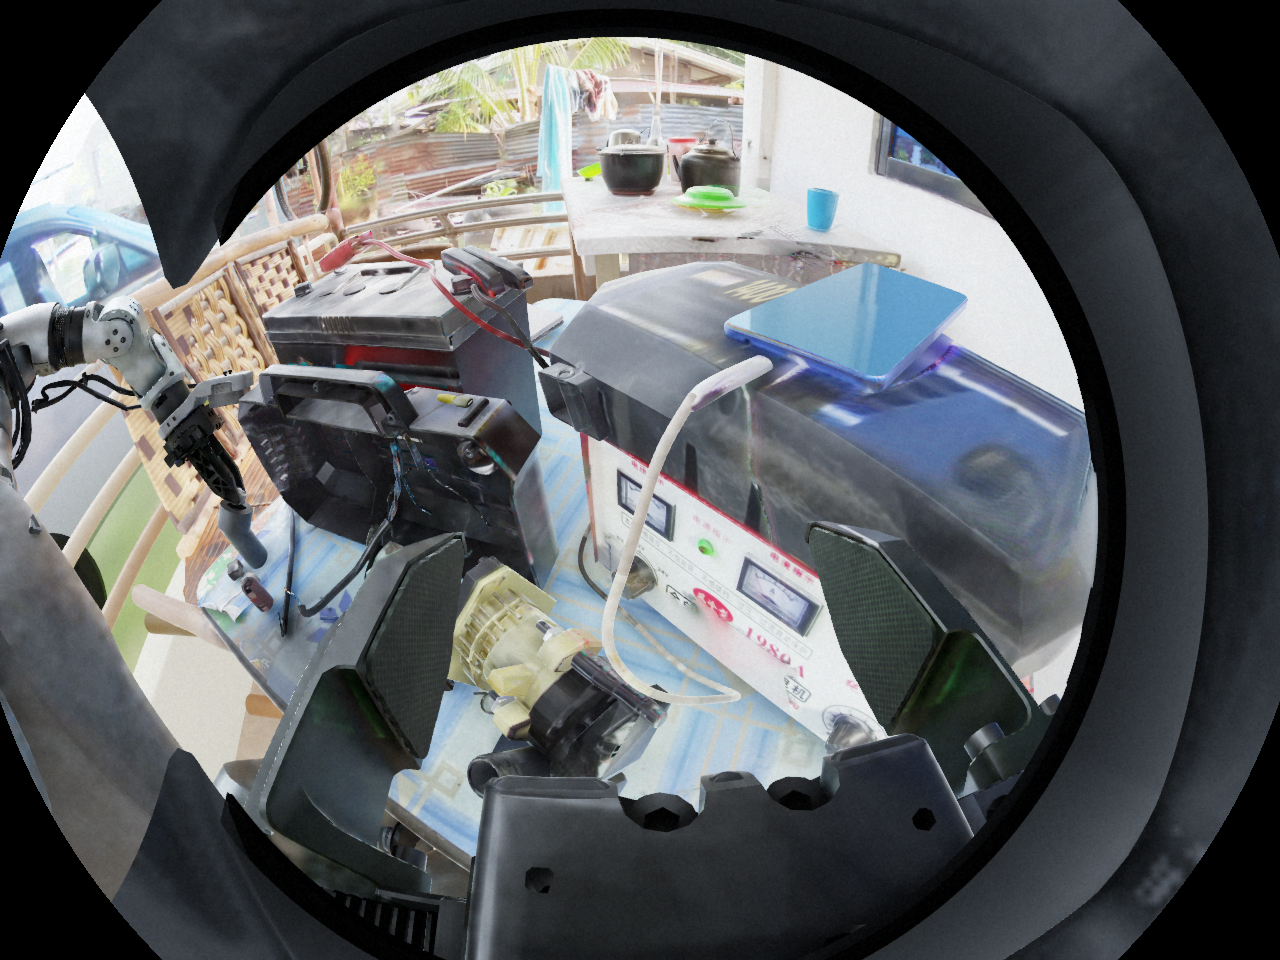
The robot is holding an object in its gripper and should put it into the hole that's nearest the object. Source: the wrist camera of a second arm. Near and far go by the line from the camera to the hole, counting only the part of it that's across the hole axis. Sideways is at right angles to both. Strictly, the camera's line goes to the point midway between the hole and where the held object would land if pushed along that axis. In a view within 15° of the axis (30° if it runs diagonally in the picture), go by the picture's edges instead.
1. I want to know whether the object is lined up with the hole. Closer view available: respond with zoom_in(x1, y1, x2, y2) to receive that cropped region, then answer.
zoom_in(160, 460, 260, 560)
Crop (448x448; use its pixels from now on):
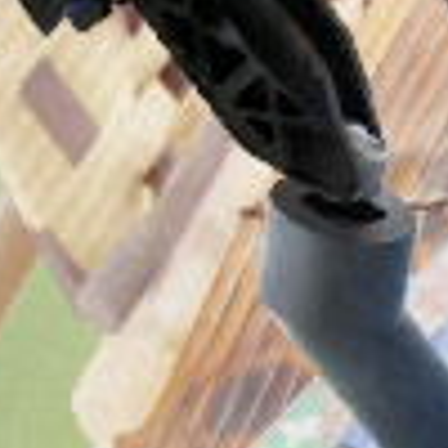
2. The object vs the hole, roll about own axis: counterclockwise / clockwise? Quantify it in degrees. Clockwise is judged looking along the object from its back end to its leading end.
Hard to tell from this view: somewhere between 12° clockwise and 18° counterclockwise. I'd look again from closer, or from another side.
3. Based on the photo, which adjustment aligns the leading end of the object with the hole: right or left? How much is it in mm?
right, 2.5 mm
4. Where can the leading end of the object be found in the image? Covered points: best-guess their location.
[337, 184]
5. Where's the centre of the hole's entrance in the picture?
[343, 206]
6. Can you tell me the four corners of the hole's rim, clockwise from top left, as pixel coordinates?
[292, 196], [344, 184], [394, 216], [342, 230]
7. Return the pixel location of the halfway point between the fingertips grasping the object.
[368, 182]
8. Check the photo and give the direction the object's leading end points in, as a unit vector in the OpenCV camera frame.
[-0.43, 0.90, 0.04]
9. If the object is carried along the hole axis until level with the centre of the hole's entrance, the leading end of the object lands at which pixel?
[334, 202]
